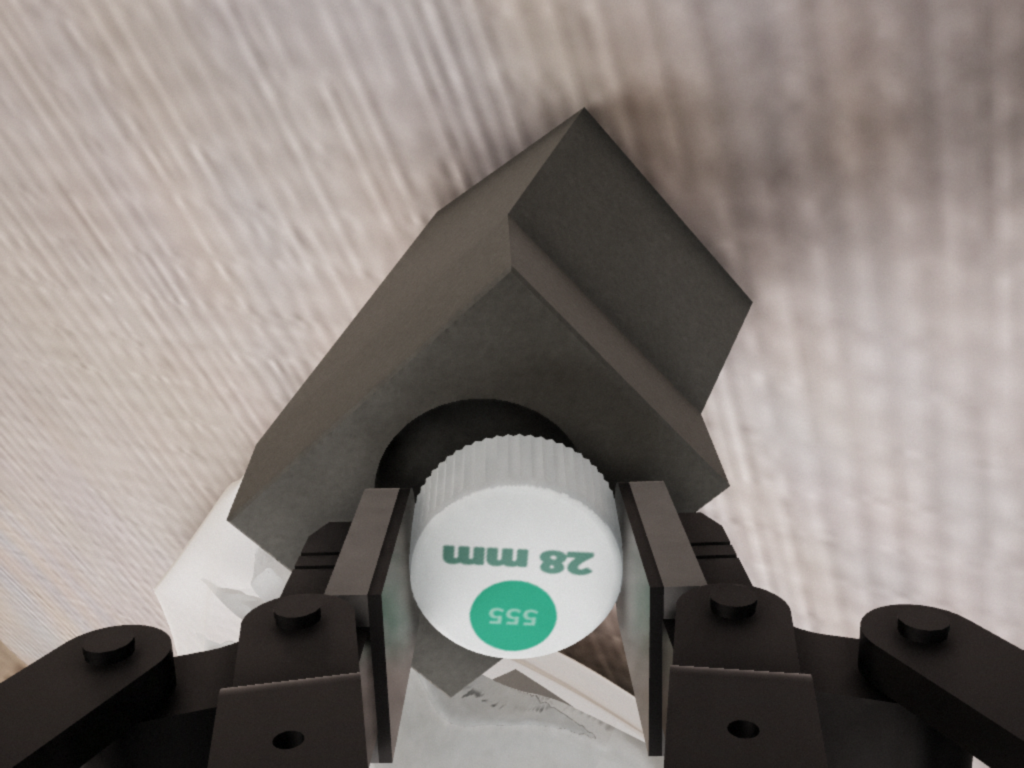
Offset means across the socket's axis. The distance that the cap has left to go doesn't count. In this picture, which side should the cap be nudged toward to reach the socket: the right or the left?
It should be nudged toward the left.
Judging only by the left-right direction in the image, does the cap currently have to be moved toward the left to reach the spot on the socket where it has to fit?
Yes
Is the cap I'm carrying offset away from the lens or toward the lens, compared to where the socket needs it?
It's offset away from the lens.
